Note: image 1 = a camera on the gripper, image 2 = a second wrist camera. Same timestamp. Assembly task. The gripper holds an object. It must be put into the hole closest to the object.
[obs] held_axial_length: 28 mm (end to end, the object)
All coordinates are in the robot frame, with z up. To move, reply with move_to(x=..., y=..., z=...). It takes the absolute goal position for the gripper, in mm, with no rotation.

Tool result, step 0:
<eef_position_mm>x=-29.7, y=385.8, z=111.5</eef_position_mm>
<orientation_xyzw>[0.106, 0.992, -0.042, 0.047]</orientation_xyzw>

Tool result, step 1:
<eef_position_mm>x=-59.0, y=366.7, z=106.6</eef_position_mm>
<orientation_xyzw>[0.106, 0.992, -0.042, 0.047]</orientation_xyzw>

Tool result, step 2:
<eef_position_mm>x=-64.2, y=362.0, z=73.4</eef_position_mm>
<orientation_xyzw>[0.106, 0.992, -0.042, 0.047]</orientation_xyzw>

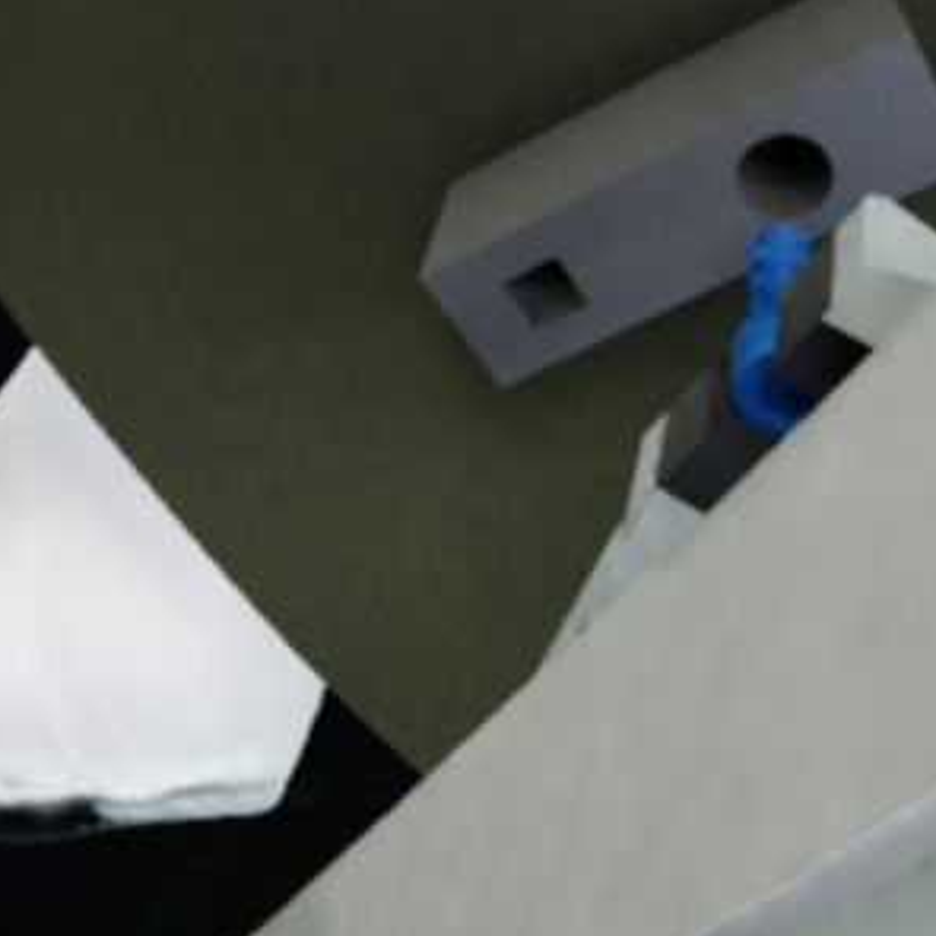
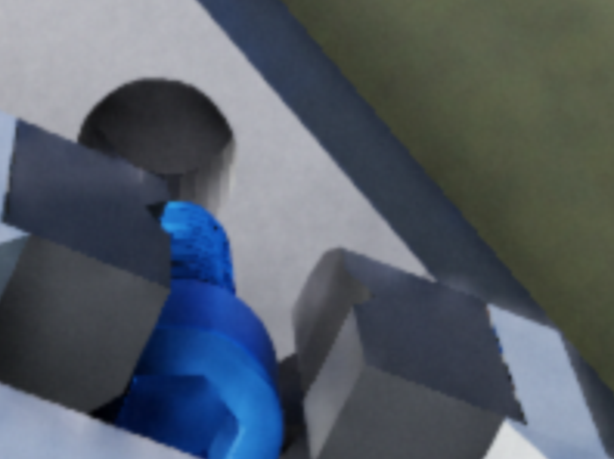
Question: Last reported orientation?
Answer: [0.106, 0.992, -0.042, 0.047]
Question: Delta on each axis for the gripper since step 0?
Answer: x=-34.5, y=-23.8, z=-38.1
